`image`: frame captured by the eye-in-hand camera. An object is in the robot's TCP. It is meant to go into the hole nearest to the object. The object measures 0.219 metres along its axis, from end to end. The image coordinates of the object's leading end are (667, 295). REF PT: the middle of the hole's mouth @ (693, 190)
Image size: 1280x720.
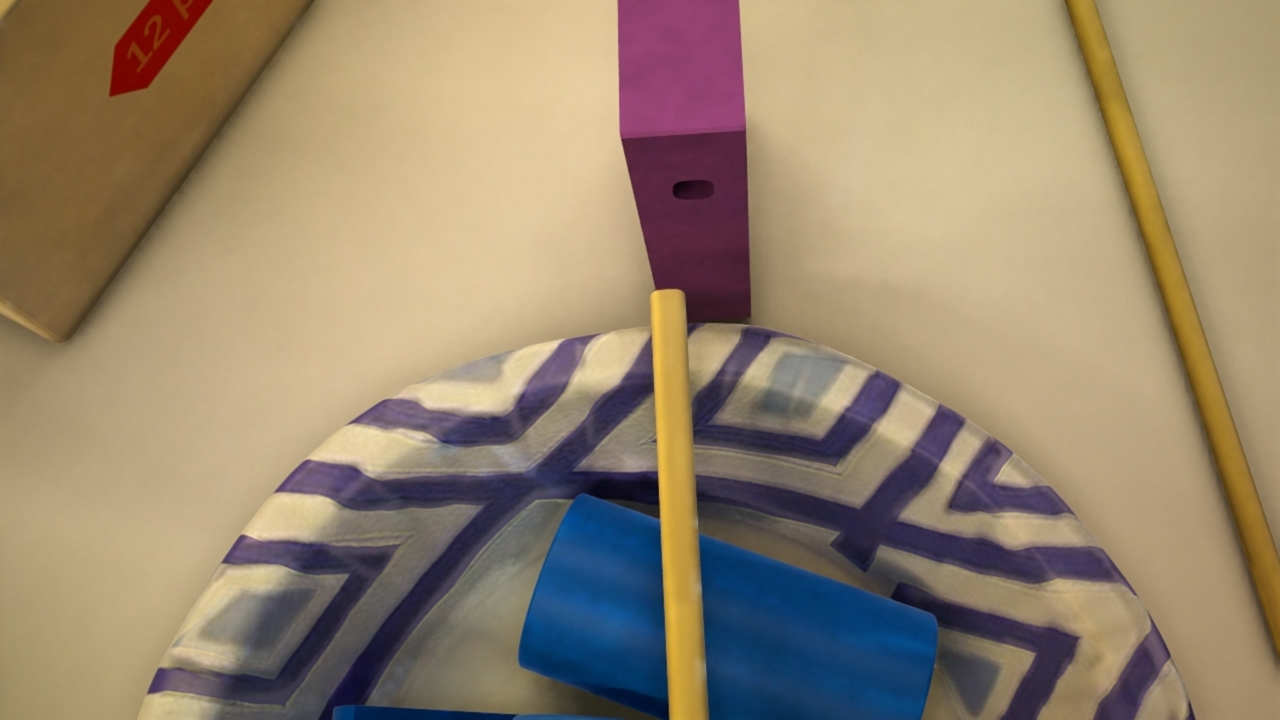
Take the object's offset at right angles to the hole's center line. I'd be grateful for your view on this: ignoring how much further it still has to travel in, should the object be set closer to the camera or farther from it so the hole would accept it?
closer
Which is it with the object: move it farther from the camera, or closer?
Move it closer to the camera, 2.4 mm.
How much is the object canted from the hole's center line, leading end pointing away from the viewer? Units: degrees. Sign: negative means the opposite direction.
0.1
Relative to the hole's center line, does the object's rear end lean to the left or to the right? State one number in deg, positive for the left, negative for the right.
-1.1
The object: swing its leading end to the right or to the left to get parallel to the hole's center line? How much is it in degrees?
right, 1.1 degrees
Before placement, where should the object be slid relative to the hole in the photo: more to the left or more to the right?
It should be slid more to the right.
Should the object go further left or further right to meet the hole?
right
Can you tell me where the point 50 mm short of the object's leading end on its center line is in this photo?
(685, 648)
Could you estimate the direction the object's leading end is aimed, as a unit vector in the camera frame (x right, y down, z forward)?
[-0.04, -0.94, 0.33]
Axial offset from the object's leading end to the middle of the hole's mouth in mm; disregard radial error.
15.5 mm
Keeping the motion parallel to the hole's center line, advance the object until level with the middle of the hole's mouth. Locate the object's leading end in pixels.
(664, 198)
